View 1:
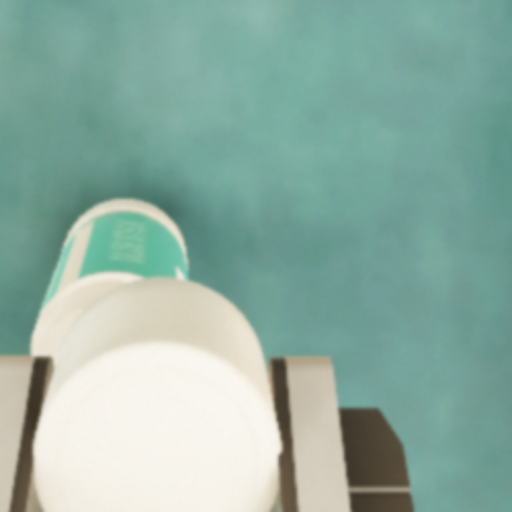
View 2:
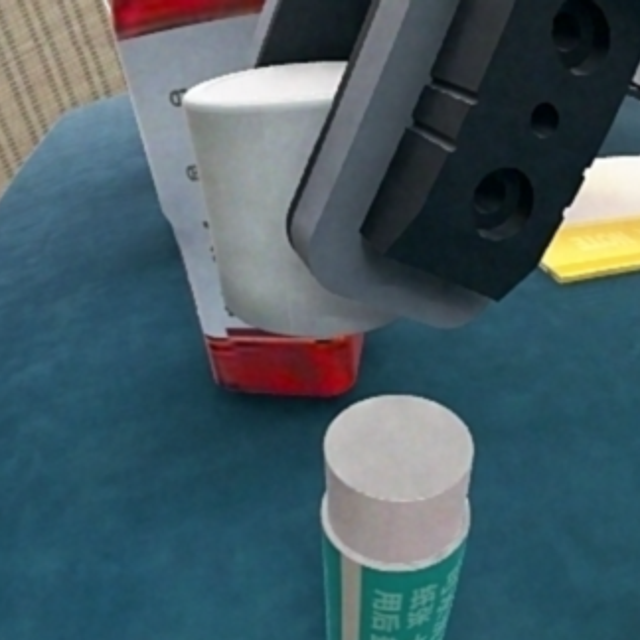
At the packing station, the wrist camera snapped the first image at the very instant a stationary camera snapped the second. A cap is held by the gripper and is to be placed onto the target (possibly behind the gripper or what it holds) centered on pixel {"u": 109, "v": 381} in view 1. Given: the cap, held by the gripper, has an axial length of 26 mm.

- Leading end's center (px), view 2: [320, 283]
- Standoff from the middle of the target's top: 23.5 mm
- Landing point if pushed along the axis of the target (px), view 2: [335, 423]
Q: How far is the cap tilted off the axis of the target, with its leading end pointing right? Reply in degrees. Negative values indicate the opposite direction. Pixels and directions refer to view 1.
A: 0
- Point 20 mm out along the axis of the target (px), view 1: [102, 429]
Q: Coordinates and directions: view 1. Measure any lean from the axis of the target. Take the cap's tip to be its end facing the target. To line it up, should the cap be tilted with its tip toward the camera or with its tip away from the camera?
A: Tilt it 2° with its tip away from the camera.
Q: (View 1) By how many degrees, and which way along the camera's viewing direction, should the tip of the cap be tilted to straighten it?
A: 2° away from the camera
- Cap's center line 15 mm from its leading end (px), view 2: [309, 170]
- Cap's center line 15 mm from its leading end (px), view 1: [159, 424]
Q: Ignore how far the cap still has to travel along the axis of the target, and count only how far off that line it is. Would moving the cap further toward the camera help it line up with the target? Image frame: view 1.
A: No
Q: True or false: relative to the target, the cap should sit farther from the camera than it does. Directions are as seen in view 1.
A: True
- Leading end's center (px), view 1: [160, 379]
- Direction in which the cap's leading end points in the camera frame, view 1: [-0.03, -0.12, 0.99]
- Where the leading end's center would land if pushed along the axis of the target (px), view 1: [161, 329]
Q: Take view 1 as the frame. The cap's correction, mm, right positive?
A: -6.6 mm
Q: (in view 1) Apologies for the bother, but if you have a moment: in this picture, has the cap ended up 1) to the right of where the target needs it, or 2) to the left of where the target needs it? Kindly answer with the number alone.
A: 1
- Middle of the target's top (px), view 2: [398, 442]
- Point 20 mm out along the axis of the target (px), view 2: [398, 321]
